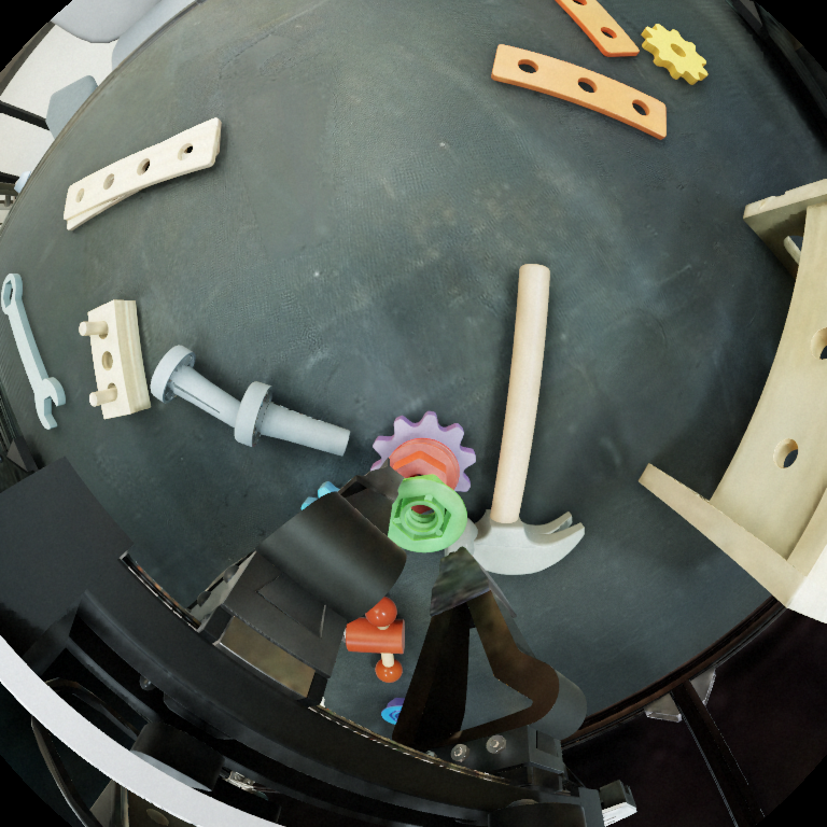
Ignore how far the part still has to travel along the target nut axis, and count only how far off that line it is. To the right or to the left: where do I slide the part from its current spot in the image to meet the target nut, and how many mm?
To the left, 3 mm
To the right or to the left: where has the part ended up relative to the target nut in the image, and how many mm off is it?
To the right, 3 mm
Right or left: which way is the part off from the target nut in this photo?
It's off to the right.
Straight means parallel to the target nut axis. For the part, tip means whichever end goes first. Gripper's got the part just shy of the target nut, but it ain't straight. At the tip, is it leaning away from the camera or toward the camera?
Toward
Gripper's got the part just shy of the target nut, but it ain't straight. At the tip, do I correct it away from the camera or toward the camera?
Away
